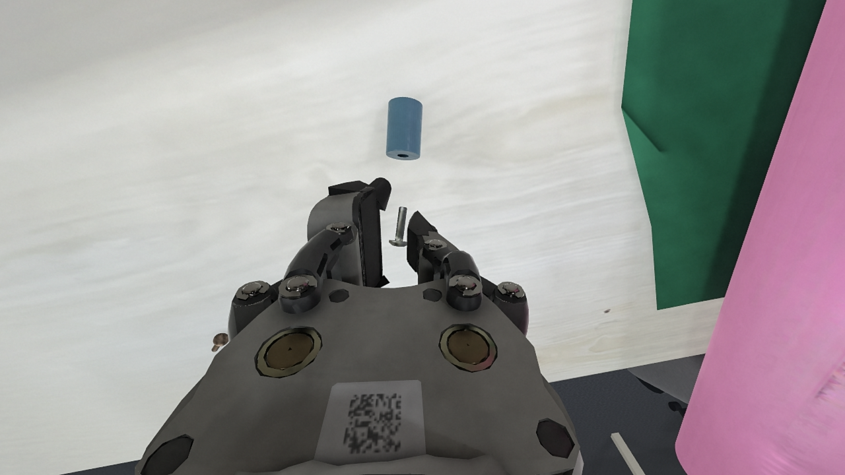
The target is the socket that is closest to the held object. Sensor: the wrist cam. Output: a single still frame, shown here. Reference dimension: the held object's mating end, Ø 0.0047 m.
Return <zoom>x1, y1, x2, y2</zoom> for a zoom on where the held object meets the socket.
<zoom>370, 100, 540, 270</zoom>
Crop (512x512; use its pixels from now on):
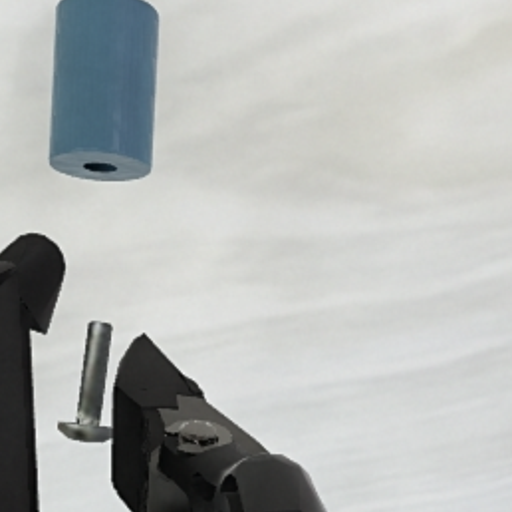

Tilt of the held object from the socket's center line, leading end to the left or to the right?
right

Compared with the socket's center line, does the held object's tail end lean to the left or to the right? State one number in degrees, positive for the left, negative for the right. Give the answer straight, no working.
+4.3

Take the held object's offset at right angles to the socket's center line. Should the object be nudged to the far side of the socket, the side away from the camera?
No

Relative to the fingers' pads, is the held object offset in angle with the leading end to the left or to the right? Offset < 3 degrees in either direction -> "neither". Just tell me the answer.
right

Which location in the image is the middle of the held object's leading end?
(100, 322)

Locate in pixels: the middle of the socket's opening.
(100, 167)

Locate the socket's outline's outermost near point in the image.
(100, 162)

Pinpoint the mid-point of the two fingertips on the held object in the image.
(87, 376)

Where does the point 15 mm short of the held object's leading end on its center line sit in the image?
(91, 400)

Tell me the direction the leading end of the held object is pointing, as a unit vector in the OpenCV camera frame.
[0.13, -0.99, -0.02]

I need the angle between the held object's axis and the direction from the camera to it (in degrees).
84.9

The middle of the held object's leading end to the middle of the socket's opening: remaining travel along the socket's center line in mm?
29 mm

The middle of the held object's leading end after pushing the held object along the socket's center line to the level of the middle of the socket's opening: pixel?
(108, 172)

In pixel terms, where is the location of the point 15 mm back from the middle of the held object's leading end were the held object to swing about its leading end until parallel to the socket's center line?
(96, 400)
